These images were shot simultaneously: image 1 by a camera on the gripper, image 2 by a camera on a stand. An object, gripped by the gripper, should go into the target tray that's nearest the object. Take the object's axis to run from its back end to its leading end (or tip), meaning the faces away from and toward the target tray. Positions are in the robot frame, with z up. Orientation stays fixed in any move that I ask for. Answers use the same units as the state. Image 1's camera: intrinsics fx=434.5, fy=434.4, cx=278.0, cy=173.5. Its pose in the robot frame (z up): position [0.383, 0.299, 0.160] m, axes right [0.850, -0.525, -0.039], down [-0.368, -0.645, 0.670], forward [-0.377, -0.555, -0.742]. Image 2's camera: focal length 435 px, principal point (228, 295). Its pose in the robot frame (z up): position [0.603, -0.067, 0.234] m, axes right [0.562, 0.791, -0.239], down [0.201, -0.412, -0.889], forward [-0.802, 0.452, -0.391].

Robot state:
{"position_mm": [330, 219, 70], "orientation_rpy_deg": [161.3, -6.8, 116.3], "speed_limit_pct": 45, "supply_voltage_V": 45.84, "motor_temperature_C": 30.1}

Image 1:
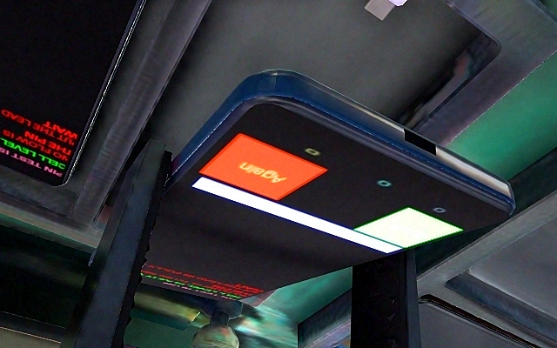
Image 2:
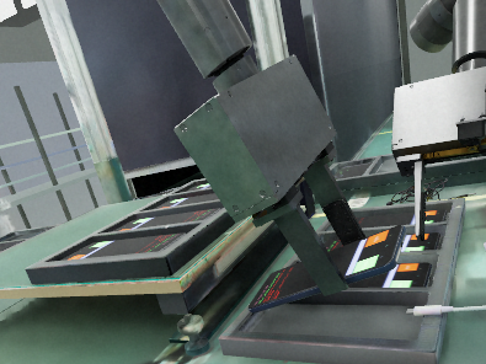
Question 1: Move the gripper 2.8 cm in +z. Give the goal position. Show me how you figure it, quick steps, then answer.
Now at [330, 219, 70]
Move by [0, 0, 28]
x: 330 + 0 = 330
y: 219 + 0 = 219
z: 70 + 28 = 98
So: [330, 219, 98]
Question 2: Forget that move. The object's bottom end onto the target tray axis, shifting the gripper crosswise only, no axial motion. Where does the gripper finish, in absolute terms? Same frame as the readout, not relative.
[332, 218, 70]
